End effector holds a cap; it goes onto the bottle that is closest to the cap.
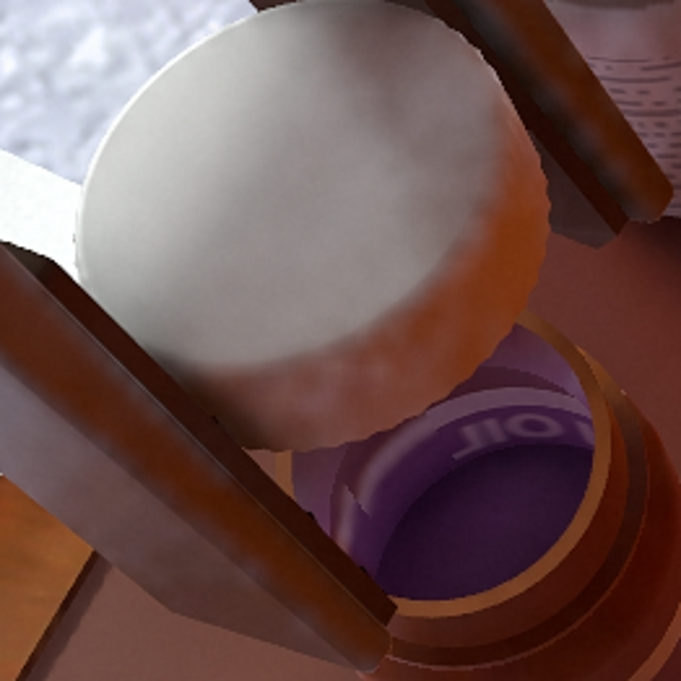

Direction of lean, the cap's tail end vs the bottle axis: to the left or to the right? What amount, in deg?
6° left
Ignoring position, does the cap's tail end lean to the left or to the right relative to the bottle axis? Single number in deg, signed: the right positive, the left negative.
-6
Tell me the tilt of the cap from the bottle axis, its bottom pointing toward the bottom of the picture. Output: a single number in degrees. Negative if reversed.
11
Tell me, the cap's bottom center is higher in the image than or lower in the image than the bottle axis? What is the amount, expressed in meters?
0.0026 m higher
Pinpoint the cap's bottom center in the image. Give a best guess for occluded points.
(331, 254)
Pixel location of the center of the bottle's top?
(441, 453)
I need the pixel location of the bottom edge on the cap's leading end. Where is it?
(314, 451)
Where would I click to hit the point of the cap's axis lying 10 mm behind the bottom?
(286, 184)
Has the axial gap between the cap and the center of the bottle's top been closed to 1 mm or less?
No
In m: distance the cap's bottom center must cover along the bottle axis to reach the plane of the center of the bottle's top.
0.0391 m
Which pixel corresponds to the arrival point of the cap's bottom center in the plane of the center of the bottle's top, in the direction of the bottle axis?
(438, 427)
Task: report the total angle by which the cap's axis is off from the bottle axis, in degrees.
13
